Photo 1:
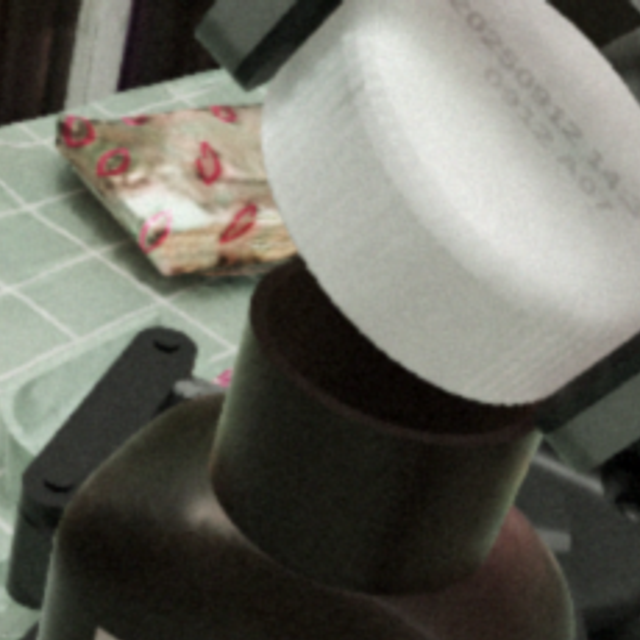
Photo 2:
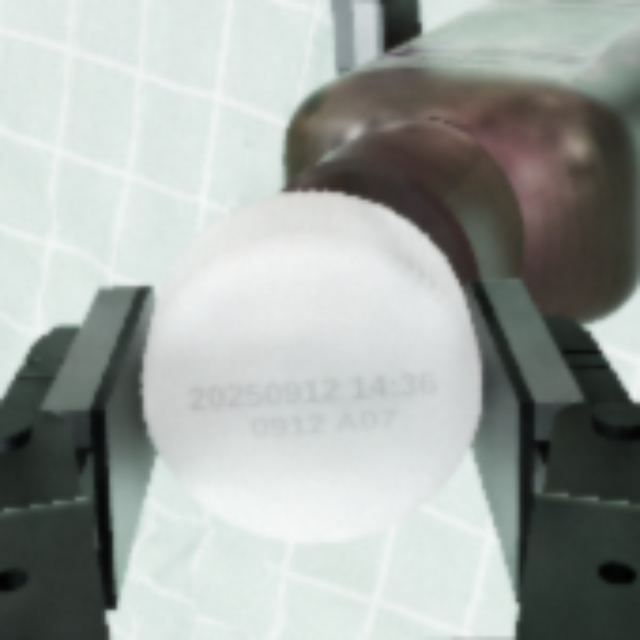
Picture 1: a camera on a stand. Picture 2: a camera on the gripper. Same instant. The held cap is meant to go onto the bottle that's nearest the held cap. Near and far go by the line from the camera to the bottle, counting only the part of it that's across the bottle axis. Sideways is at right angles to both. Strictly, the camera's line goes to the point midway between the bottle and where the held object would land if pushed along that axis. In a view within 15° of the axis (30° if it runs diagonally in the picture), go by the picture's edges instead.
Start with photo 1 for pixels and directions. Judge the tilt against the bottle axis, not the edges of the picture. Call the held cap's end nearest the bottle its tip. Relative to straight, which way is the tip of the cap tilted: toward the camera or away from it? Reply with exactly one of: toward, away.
away
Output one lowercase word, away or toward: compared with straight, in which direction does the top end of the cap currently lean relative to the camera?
toward
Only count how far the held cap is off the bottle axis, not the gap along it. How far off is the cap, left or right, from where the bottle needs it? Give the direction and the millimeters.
1.4 mm left
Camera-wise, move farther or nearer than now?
Farther
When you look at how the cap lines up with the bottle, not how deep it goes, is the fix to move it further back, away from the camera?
Yes
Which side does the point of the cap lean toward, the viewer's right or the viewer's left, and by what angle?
The viewer's left, 25.2°
